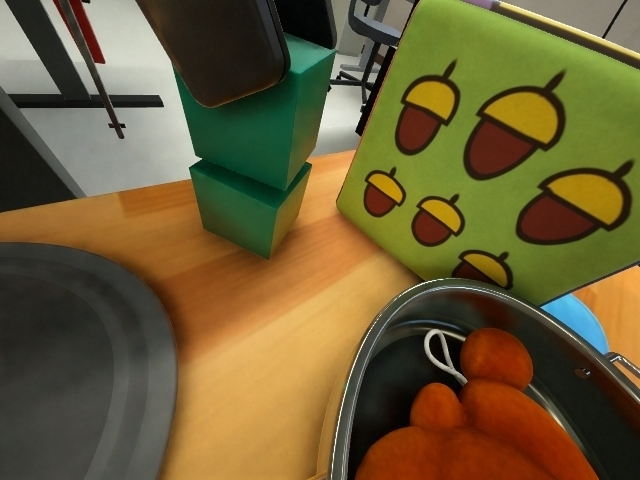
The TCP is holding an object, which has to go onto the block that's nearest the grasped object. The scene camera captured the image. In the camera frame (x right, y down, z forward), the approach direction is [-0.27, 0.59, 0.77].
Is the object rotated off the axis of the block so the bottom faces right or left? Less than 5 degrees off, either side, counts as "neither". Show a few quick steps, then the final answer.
Bottom at (262, 151)
10 mm back along its center line: (263, 121)
If it were straight, that would be at (264, 122)
The difference has a component of 1.5 px left
At about 3.46 px/mm, that's 1.5 / 3.46 = 0.4 mm
Its upper end leans asin(0.4 / 10) = 2° that way, so its bottom points right
Answer: neither
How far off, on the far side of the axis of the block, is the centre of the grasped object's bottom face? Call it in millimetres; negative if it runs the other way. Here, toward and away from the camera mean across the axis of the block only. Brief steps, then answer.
Bottom at (262, 151), block at (258, 165)
Gap along the axis ≈ 2.7 mm
Pushed straight on, it lands at (262, 158)
Its miss has a component of 7.3 px away from the camera
Scale that way ≈ 1.75 px/mm
Offset = 7.3 / 1.75 = 4.2 mm
Answer: +4.2
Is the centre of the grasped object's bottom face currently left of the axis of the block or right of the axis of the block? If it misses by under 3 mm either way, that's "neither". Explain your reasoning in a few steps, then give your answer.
Bottom at (262, 151), block at (258, 165)
Gap along the axis ≈ 2.7 mm
Pushed straight on, it lands at (262, 158)
Its miss has a component of 3.5 px right
Scale that way ≈ 3.06 px/mm
Offset = 3.5 / 3.06 = 1.1 mm
Answer: neither
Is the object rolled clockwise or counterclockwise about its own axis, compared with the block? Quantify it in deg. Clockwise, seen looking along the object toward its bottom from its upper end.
Counterclockwise, 3 degrees
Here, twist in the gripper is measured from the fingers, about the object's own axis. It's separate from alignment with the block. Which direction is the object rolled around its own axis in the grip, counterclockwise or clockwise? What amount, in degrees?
Counterclockwise, 2 degrees
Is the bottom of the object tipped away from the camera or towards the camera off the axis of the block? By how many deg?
0 degrees
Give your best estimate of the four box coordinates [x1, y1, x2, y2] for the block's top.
[186, 131, 313, 210]
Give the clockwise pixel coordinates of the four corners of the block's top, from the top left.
(186, 167), (244, 131), (313, 164), (276, 210)
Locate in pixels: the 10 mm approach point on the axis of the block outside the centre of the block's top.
(259, 137)
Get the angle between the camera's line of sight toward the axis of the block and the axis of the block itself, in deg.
54 degrees
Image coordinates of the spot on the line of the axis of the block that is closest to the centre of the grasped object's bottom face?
(258, 158)
